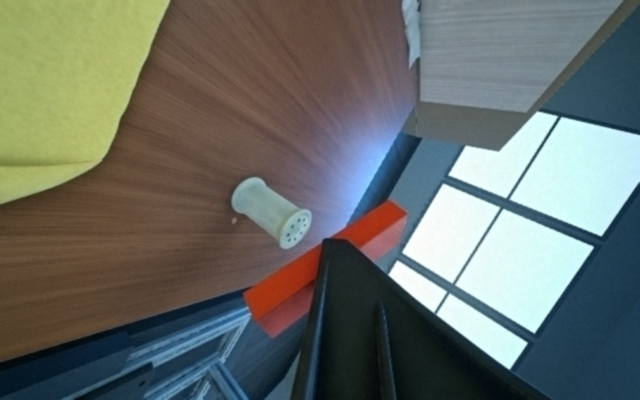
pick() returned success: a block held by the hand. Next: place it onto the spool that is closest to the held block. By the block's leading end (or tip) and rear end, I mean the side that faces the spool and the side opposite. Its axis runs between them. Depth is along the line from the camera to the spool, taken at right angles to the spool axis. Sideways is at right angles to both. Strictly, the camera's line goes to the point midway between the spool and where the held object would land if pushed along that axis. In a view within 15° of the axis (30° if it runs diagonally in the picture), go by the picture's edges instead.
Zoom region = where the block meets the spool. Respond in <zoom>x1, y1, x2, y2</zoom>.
<zoom>150, 110, 400, 360</zoom>
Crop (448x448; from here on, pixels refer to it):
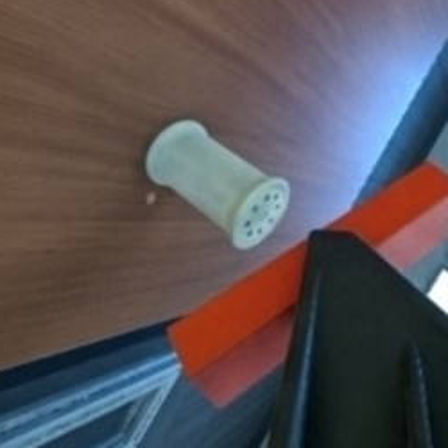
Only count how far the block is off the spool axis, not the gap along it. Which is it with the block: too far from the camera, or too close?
Too close to the camera, 11 mm.
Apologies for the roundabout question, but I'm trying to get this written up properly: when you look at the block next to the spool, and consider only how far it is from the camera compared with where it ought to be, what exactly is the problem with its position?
It's too close to the camera
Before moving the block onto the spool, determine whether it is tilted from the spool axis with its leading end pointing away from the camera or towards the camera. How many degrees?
Away, 10.3°
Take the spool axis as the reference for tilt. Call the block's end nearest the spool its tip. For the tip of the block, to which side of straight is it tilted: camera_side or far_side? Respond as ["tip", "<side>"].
["tip", "far_side"]
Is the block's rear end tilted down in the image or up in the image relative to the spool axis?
Down
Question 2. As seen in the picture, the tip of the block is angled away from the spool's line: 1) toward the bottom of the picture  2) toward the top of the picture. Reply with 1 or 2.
2
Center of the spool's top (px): [263, 215]
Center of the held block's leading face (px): [319, 258]
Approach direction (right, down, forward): [-0.77, -0.46, 0.44]
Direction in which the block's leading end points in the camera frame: [-0.56, -0.55, 0.61]
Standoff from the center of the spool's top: 29 mm
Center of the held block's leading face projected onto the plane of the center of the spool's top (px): [250, 207]
